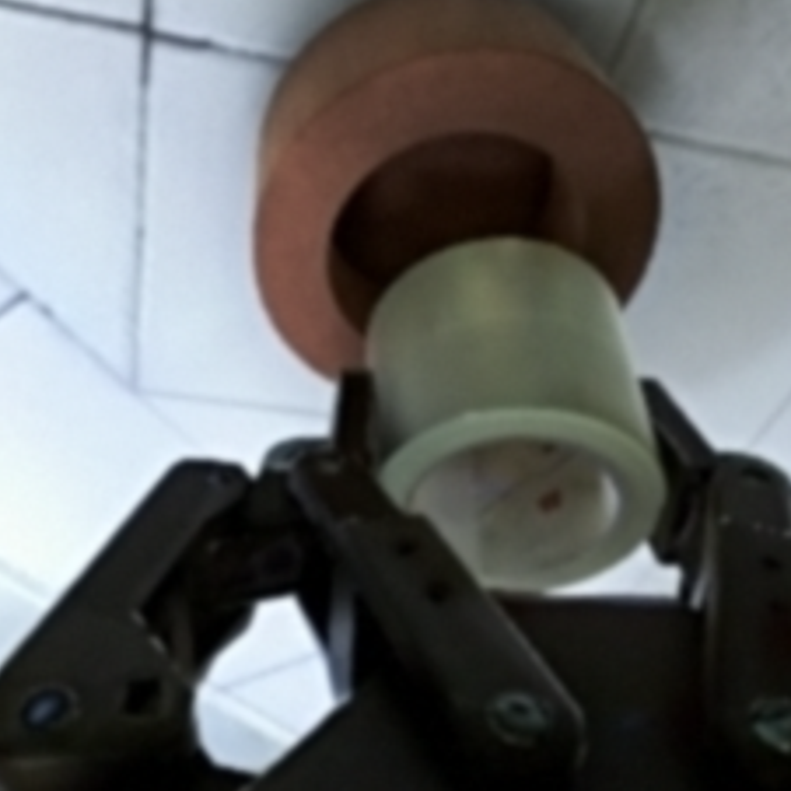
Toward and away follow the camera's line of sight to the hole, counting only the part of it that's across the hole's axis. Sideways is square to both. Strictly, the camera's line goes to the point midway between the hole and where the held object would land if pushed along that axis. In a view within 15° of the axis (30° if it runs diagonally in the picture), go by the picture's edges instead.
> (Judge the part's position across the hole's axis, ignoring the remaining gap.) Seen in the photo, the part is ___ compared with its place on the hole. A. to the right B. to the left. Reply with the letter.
A

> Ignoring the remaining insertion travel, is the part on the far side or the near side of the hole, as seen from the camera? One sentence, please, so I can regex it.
It is on the far side.

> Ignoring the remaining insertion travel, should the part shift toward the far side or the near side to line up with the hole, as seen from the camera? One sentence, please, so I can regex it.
It should shift toward the near side.

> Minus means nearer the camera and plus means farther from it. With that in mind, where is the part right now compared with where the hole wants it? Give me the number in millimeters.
+18.3 mm

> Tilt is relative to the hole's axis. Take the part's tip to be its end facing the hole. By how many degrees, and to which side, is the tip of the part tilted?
6.6° to the right

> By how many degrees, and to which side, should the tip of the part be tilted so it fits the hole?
6.6° to the left

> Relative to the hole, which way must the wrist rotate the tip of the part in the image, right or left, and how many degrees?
Left, 6.6 degrees
